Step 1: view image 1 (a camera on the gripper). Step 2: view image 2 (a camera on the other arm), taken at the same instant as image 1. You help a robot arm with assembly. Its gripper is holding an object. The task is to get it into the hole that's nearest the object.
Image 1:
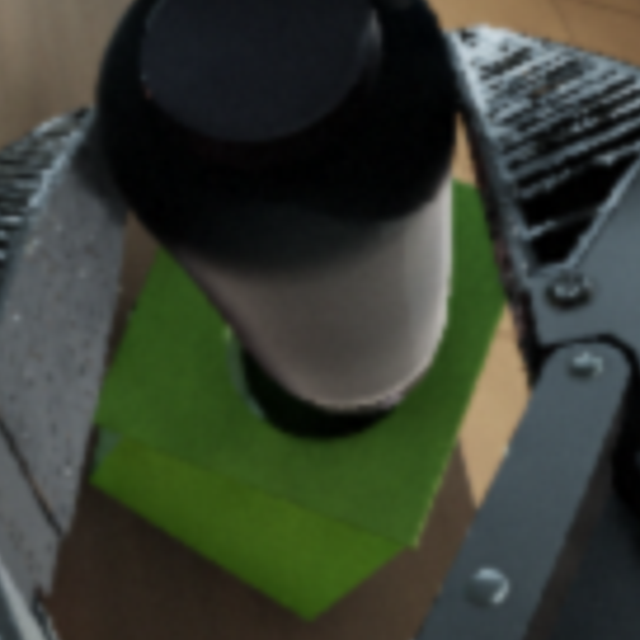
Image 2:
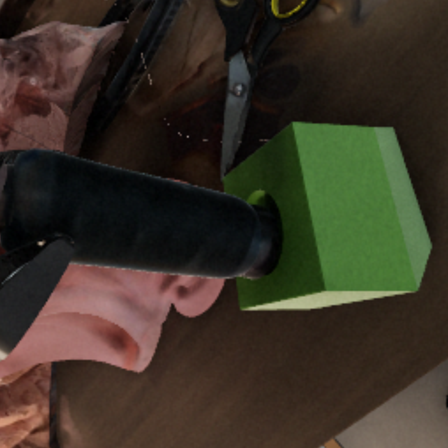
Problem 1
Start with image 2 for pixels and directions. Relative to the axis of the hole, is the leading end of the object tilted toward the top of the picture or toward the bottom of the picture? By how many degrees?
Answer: Down, 8°

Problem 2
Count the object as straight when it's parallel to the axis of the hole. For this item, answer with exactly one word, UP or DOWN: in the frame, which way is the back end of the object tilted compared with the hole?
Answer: UP

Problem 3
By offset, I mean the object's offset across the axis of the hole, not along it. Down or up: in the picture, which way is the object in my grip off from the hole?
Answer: down

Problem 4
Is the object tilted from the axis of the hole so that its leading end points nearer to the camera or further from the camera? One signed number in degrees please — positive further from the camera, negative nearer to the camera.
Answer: 6

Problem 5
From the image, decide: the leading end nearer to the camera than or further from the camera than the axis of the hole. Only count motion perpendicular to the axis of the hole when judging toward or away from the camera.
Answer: Nearer
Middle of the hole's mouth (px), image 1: (322, 341)
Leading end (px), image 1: (352, 331)
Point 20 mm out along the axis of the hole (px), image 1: (316, 331)
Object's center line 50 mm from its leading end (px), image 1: (327, 255)
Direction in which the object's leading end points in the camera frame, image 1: [0.18, 0.43, 0.88]
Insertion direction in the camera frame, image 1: [0.14, 0.28, 0.95]
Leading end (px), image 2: (256, 241)
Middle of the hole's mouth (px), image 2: (260, 232)
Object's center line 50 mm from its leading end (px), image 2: (166, 226)
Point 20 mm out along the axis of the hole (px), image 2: (223, 231)
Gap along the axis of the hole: 5.0 mm
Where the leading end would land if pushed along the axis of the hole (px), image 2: (265, 241)
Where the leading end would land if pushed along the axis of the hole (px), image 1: (353, 333)

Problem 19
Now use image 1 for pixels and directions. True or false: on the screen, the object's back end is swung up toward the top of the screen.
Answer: True

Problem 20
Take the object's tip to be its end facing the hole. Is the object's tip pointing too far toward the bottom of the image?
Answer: Yes

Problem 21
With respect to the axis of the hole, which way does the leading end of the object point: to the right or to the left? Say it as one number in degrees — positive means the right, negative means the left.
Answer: 3

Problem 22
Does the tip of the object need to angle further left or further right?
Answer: Further left
